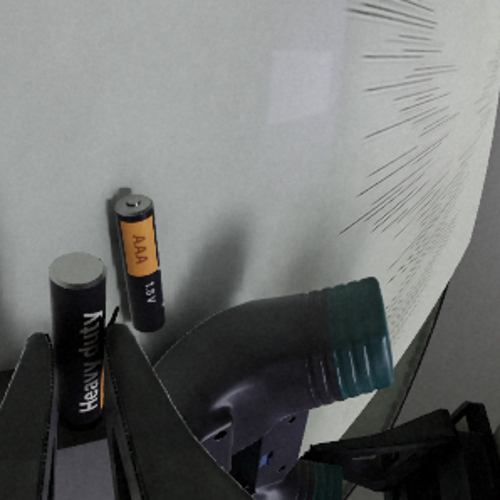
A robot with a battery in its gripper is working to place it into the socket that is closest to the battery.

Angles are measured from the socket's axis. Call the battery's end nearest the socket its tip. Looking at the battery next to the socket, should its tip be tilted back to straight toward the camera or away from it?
Its tip should be tilted back toward the camera.

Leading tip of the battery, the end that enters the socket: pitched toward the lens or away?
Away
